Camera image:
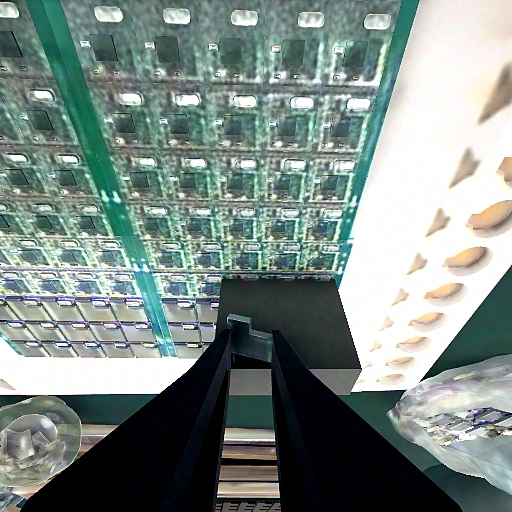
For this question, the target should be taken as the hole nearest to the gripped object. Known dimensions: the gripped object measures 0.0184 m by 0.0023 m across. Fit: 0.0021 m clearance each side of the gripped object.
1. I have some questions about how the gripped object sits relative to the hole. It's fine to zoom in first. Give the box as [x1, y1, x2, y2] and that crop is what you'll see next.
[170, 290, 320, 440]
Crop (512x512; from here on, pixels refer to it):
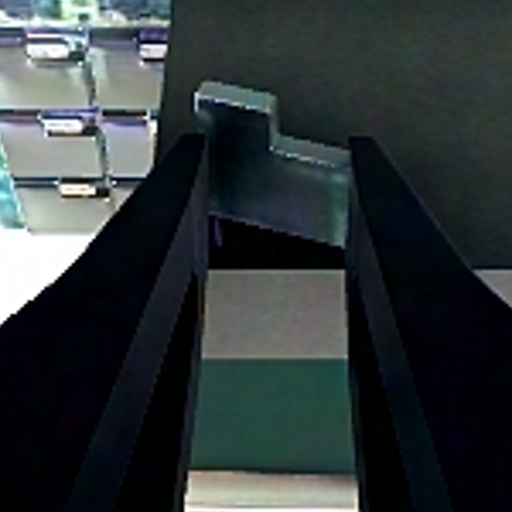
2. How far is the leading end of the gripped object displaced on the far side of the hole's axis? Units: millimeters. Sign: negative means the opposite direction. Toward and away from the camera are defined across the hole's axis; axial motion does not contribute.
-2.5
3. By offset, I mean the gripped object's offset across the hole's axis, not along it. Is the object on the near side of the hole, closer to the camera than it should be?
Yes
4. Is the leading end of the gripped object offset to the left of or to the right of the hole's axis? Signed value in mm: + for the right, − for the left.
-3.7
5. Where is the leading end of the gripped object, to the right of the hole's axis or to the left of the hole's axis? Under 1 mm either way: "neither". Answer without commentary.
left
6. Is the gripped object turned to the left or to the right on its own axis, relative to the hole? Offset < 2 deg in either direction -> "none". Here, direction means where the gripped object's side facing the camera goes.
left
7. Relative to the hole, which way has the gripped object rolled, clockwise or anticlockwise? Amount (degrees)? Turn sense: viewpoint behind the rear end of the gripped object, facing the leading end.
clockwise, 16 deg
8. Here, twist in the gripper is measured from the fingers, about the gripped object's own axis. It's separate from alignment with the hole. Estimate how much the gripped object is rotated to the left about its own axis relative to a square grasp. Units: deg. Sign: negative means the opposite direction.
16
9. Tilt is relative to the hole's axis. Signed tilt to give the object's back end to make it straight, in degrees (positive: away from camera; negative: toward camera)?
-8°
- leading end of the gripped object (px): (277, 224)
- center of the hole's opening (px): (307, 221)
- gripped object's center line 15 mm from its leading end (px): (277, 137)
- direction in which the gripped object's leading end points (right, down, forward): [-0.01, 0.84, 0.55]
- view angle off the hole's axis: 30 deg
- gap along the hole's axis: 3.7 mm
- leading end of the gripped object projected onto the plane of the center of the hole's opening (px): (277, 240)
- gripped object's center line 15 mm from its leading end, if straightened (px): (277, 152)
